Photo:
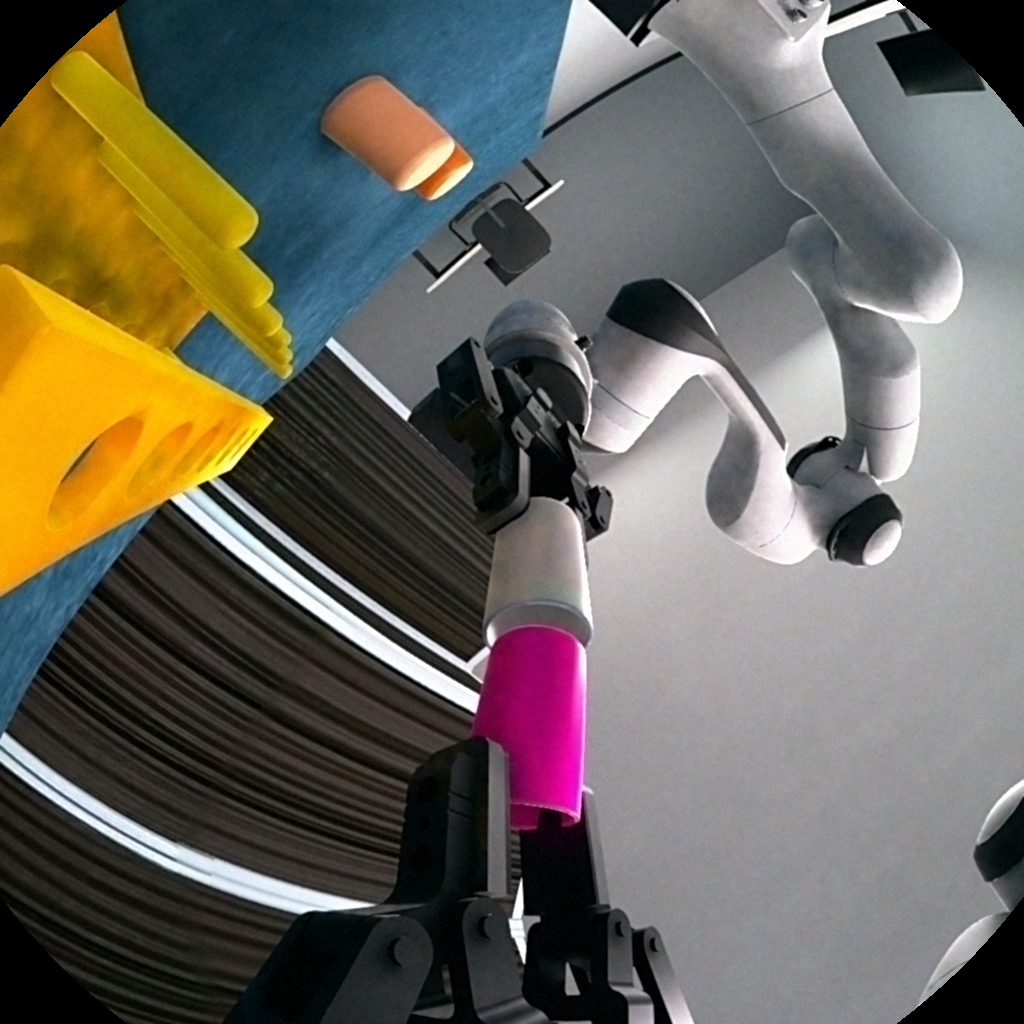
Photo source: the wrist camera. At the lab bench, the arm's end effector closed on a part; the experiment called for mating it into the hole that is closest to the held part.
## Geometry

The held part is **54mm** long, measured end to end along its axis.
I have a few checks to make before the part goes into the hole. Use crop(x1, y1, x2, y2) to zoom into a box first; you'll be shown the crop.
crop(370, 550, 680, 860)
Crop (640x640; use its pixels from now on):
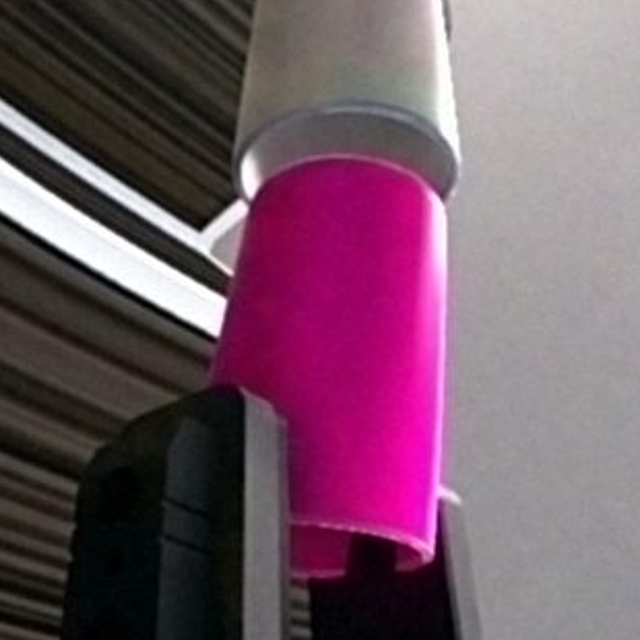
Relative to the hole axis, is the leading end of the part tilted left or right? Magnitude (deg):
right, 4.4°
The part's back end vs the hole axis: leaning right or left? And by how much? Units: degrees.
left, 4.4°
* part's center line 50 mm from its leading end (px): (317, 521)
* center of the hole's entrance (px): (346, 180)
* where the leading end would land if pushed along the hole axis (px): (348, 174)
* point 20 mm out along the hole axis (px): (346, 289)
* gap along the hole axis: 6 mm
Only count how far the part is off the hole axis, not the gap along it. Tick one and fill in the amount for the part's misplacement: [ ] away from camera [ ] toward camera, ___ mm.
Toward camera, 2 mm
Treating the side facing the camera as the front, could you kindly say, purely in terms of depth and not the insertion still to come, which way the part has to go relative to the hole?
Toward the back
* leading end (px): (348, 202)
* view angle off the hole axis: 53.2°
